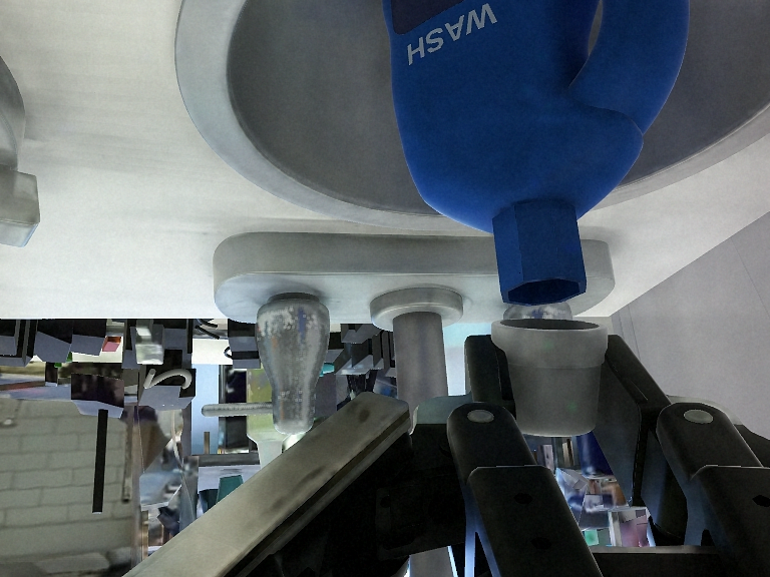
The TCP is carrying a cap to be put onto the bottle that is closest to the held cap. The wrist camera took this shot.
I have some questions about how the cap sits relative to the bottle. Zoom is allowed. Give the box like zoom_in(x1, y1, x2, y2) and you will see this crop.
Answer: zoom_in(420, 210, 640, 430)
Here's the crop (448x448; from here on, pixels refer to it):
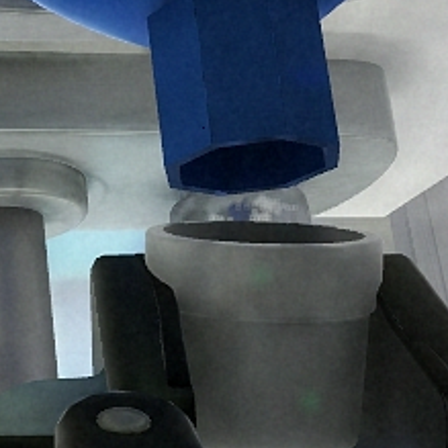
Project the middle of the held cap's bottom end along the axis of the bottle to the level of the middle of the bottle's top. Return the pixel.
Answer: x=252, y=167
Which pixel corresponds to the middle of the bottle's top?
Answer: x=252, y=167
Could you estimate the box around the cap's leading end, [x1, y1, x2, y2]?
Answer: [145, 219, 383, 246]
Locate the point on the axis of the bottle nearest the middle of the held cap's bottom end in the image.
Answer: x=262, y=232
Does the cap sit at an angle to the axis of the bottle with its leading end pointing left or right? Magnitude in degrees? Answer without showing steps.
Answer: right, 10 degrees
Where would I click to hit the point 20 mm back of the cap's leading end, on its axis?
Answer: x=258, y=412
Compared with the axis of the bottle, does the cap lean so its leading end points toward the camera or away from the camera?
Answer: toward
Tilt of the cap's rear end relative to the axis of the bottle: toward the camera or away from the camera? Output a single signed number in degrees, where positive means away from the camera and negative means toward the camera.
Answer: +22
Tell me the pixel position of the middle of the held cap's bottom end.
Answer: x=262, y=232
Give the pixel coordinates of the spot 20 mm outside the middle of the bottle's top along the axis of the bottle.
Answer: x=278, y=344
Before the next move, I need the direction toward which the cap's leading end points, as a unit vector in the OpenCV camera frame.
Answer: [0.01, -1.00, -0.06]
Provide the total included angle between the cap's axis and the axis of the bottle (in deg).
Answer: 24 degrees
